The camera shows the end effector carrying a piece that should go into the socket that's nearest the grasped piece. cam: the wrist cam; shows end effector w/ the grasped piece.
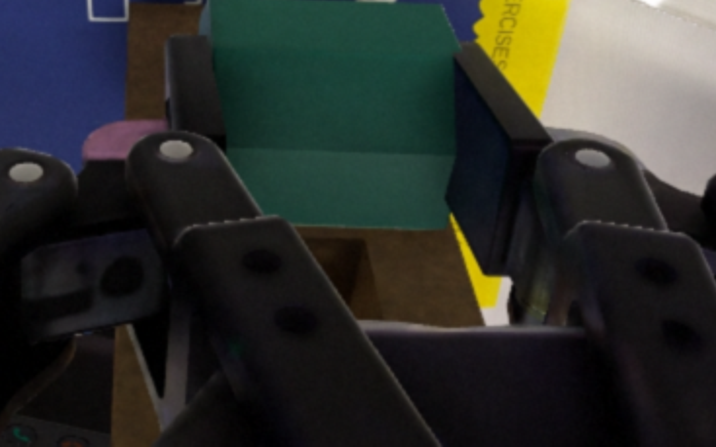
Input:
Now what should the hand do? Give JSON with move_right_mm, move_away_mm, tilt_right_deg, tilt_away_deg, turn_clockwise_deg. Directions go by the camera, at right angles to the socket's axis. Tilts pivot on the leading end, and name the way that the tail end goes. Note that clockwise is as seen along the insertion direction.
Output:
{"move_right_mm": -1.8, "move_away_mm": -9.3, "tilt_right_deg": -1, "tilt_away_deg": -1, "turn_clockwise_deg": 1}
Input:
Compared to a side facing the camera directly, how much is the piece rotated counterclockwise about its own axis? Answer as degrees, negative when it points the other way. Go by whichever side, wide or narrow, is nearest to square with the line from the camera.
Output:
14
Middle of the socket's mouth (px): [272, 312]
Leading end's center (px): [301, 195]
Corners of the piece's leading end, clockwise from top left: [191, 158], [398, 166], [420, 235], [195, 228]
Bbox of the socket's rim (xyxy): [161, 232, 403, 406]
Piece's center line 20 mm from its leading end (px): [317, 110]
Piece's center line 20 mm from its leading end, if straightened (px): [315, 111]
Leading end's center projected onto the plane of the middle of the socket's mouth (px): [287, 277]
